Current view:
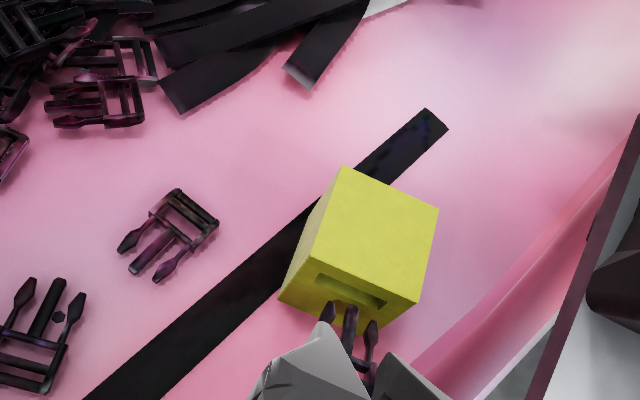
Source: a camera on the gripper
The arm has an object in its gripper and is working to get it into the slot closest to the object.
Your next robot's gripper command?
Swing the object's rear end 4.4° left and 16.1° away from the camera, pivoting on its leading end. Shift the object 2.4 mm left and 8.5 mm toward the camera. Then push it straight in.
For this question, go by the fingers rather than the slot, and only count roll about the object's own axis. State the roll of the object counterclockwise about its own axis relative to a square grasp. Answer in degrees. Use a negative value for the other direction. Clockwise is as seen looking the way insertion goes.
0.4
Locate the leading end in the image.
(352, 307)
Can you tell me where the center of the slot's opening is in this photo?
(349, 291)
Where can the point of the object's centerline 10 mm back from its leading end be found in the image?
(348, 330)
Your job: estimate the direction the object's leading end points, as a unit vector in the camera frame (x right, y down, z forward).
[0.18, -0.61, 0.77]
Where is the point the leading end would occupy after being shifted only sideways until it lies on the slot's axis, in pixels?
(349, 295)
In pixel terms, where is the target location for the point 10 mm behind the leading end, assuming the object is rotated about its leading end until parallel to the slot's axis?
(345, 333)
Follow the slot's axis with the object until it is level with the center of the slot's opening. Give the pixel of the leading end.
(353, 304)
